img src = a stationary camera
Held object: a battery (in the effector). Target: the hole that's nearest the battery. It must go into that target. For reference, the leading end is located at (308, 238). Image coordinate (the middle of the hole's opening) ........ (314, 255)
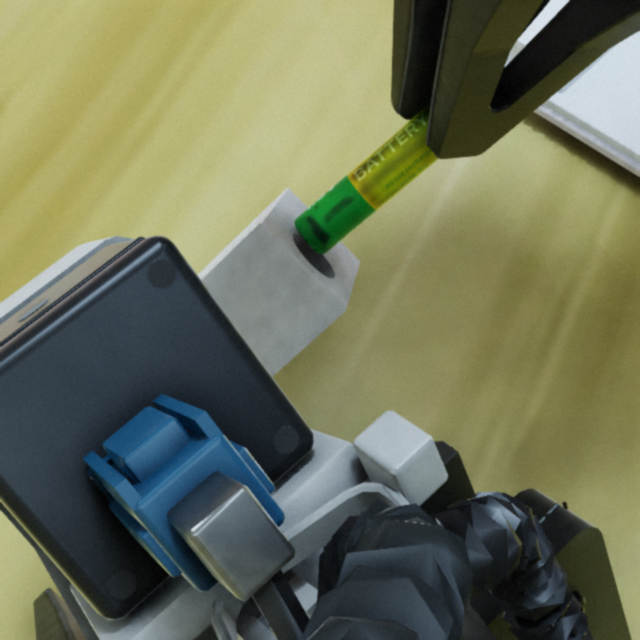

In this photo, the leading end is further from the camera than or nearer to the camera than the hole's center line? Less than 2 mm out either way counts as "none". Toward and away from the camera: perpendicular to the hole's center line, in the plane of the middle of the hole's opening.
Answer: further
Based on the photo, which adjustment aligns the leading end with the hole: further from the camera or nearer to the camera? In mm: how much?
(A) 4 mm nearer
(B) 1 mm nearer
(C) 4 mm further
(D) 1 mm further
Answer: A
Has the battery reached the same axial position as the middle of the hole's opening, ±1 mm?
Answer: yes
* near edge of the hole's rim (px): (308, 261)
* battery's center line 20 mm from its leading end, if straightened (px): (372, 177)
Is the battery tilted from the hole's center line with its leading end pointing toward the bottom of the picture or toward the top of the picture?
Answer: up
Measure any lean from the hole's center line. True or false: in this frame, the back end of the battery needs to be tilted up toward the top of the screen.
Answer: True
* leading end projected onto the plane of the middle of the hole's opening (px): (306, 240)
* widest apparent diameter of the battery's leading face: 46 px
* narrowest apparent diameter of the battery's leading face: 9 px
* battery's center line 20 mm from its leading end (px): (375, 180)
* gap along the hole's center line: 1 mm
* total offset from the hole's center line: 6 mm
